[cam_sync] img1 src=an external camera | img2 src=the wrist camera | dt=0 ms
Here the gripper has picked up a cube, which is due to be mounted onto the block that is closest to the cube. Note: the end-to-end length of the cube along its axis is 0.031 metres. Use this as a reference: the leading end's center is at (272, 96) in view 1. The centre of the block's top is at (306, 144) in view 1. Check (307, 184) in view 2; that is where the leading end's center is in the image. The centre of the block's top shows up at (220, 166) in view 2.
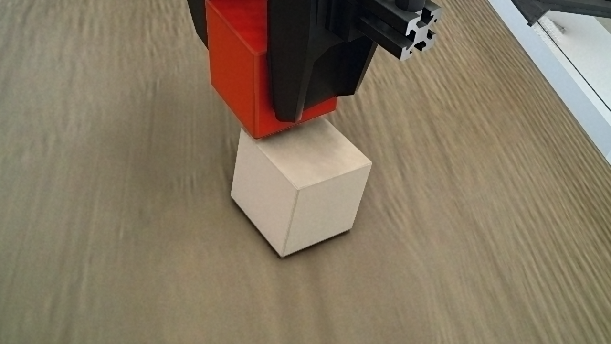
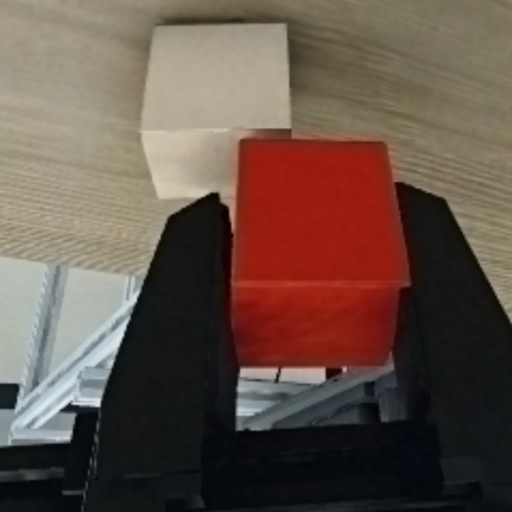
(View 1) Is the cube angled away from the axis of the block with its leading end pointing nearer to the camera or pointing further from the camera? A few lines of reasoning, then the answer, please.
If it were straight, the cube would be seen about 57° from end-on
It's seen about 49° from end-on
Its tail end leans 57 - 49 = 8° nearer to the camera, so its leading end points further from the camera
=> Further

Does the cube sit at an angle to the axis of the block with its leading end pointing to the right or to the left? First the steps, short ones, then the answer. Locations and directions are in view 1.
Leading end at (272, 96)
10 mm back along its center line: (273, 71)
If it were straight, that would be at (278, 69)
The difference has a component of 4.2 px to the left
At about 3.37 px/mm, that's 4.2 / 3.37 = 1.2 mm
Its tail end leans asin(1.2 / 10) = 7° that way, so its leading end points to the right
=> Right

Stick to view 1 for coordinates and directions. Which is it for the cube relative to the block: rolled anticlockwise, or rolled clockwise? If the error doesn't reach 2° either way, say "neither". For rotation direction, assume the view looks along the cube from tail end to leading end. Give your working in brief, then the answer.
Across its leading end, its midline runs from (231, 111) to (311, 83)
Matched to the block, that would run from (232, 113) to (310, 81)
So it's rolled about 4° clockwise
=> Clockwise

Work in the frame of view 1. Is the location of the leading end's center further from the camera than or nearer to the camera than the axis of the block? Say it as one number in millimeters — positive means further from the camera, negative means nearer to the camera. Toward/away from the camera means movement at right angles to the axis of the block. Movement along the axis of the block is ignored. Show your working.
View 1: leading end at (272, 96), block at (306, 144)
View 2: leading end at (307, 184), block at (220, 166)
Let g be the gap along the axis, d the offset away from view 1's camera, and s the offset to the right in view 1
s ≈ -13.2 mm
In view 1 it looks 11.5 mm out along the axis: 0.8 g + 0.6 d + 0.03 s = 11.5
In view 2 it looks 18.2 mm across the axis (right is positive): 0.79 d - 0.61 s = 18.2
Solving: g = 5.2 mm, d = 12.8 mm
=> 12.8

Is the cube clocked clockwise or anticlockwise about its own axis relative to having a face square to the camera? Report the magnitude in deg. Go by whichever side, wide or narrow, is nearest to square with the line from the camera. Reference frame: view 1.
31° anticlockwise
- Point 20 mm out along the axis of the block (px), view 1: (320, 88)
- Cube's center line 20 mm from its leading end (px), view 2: (311, 273)
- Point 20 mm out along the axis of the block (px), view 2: (216, 260)
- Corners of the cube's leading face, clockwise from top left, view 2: (238, 135), (388, 140), (367, 226), (234, 224)
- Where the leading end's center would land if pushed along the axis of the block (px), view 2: (306, 161)
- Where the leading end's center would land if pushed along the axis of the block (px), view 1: (270, 110)

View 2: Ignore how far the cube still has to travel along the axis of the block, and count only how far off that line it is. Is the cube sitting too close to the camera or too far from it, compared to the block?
Too close

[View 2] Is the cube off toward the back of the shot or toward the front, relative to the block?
Toward the front
